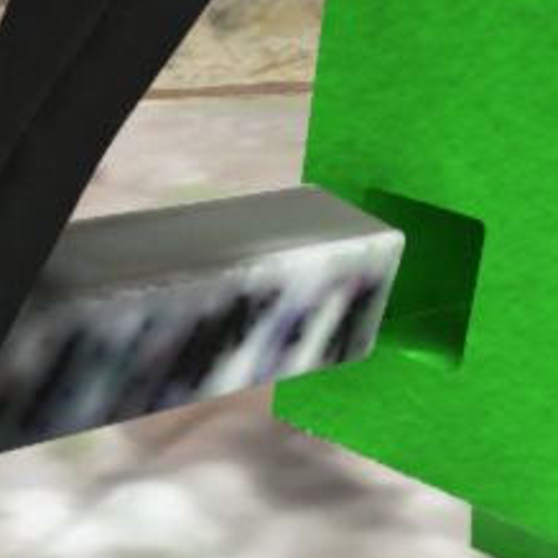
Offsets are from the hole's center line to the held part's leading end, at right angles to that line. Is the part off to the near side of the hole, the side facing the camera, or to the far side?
far

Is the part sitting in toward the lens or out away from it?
out

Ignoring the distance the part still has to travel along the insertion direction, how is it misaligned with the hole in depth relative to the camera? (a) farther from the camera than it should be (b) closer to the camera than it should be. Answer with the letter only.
a

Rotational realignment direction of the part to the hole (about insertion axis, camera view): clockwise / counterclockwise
counterclockwise

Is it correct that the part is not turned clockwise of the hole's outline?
No

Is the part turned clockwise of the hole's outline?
Yes.

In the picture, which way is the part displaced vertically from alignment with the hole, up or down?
Up
